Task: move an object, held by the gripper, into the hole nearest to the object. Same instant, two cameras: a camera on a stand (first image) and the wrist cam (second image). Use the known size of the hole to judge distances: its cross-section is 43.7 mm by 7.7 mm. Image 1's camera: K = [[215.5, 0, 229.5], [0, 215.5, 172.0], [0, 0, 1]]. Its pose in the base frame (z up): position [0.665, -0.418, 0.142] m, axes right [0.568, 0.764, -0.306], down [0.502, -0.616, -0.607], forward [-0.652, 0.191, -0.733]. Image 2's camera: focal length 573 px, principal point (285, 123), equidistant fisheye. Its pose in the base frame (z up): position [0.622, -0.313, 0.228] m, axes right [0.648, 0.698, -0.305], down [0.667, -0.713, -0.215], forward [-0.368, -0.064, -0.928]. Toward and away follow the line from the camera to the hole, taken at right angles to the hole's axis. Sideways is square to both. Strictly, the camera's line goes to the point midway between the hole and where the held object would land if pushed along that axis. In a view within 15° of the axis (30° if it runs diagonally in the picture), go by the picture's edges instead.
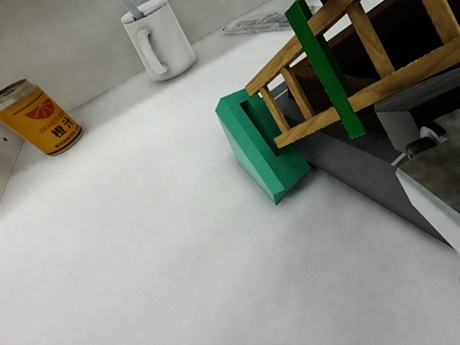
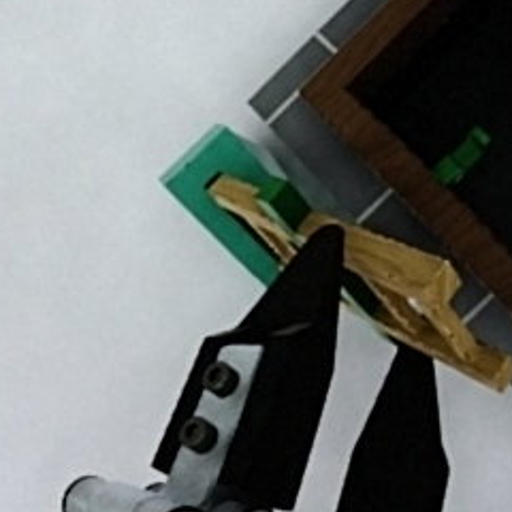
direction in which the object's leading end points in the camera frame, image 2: [-0.52, -0.09, 0.85]
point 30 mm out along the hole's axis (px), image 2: (287, 247)
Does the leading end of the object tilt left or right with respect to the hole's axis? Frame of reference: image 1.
left
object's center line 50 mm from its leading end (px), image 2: (354, 277)
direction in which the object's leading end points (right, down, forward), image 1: [-0.48, 0.23, 0.84]
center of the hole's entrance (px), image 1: (261, 127)
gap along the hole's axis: 10.5 mm
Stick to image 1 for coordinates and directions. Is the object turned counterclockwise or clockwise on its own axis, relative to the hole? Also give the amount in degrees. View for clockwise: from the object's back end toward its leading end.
0°
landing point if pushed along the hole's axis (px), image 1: (257, 125)
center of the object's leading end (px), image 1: (265, 116)
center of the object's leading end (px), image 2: (256, 227)
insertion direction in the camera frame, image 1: [-0.32, 0.31, 0.90]
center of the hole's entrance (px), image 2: (255, 223)
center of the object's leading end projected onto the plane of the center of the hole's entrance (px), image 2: (246, 220)
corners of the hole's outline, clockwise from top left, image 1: (238, 103), (247, 99), (284, 152), (276, 157)
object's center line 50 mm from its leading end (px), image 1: (338, 63)
